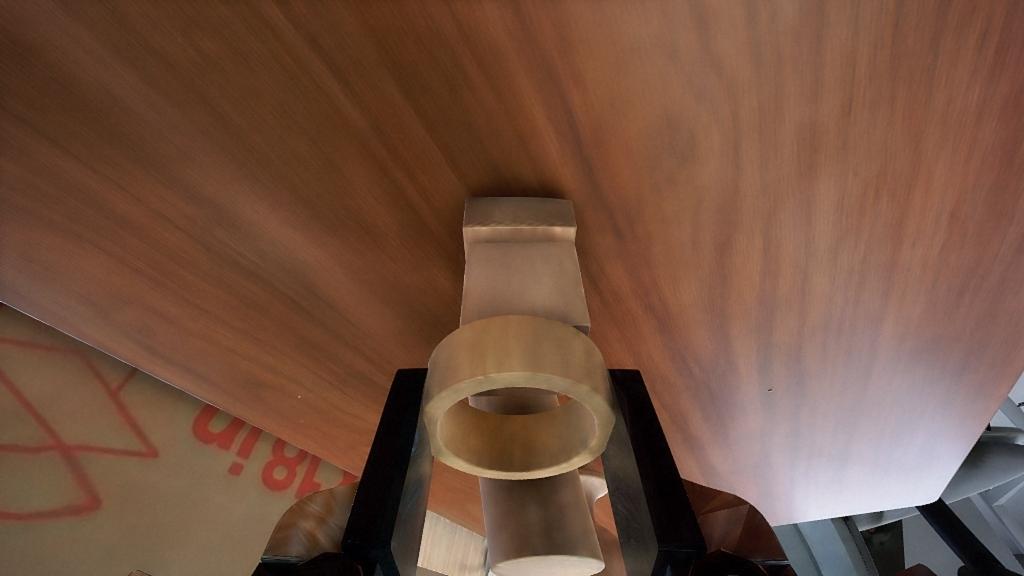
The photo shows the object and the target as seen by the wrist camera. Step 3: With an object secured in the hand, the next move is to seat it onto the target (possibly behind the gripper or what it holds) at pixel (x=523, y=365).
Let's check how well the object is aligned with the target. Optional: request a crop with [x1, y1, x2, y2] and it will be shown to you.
[390, 260, 630, 500]
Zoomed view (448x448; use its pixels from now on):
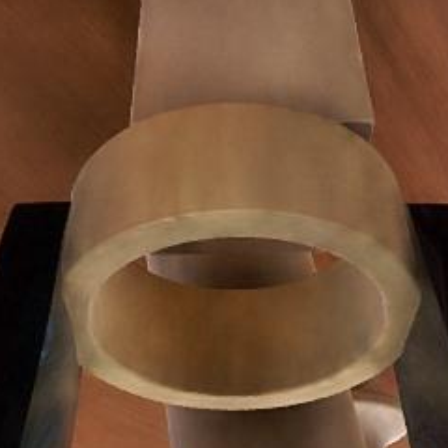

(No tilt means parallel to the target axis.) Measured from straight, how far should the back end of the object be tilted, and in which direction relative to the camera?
4°, away from the camera

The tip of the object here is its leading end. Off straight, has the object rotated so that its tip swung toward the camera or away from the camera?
Away from the camera

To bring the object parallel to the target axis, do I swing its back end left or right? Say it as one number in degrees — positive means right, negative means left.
0

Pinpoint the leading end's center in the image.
[235, 214]

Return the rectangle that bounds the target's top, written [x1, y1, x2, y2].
[126, 122, 376, 257]

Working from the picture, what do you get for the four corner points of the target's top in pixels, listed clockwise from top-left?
[126, 126], [376, 122], [349, 253], [146, 257]

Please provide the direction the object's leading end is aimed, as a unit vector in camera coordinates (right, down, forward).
[-0.01, -0.66, 0.76]

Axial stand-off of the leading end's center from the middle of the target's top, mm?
2.5 mm

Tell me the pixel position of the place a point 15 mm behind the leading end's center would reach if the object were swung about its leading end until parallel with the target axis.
[238, 330]

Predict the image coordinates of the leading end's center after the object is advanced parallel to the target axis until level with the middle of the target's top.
[234, 197]

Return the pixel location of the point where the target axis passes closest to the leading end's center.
[250, 213]
